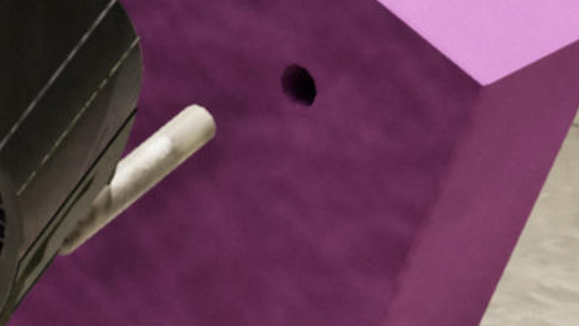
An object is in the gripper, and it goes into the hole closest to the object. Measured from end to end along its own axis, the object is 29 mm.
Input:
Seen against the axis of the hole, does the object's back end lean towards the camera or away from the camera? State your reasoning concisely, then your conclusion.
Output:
If it were straight, the object would be seen about 46° from end-on
It's seen about 52° from end-on
Its back end leans 52 - 46 = 6° away from the camera, so its leading end points towards the camera
Final answer: away

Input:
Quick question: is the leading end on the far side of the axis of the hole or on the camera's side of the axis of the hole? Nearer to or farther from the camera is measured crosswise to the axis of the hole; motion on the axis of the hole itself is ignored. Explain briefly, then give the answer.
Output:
Leading end at (200, 121), hole at (298, 86)
Gap along the axis ≈ 16.6 mm
Pushed straight in, it lands at (284, 81)
Its miss has a component of 10.9 px away from the camera
Scale that way ≈ 5.55 px/mm
Offset = 10.9 / 5.55 = 2.0 mm
Final answer: far side

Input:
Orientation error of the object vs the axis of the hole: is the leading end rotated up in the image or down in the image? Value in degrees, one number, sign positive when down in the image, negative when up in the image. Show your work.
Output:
Leading end at (200, 121)
20 mm back along its center line: (101, 201)
If it were straight, that would be at (95, 171)
The difference has a component of 29.1 px down in the image
At about 8.13 px/mm, that's 29.1 / 8.13 = 3.6 mm
Its back end leans asin(3.6 / 20) = 10° that way, so its leading end points up in the image
Final answer: -10
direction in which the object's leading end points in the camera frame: [0.61, -0.47, 0.63]
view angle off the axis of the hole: 45°
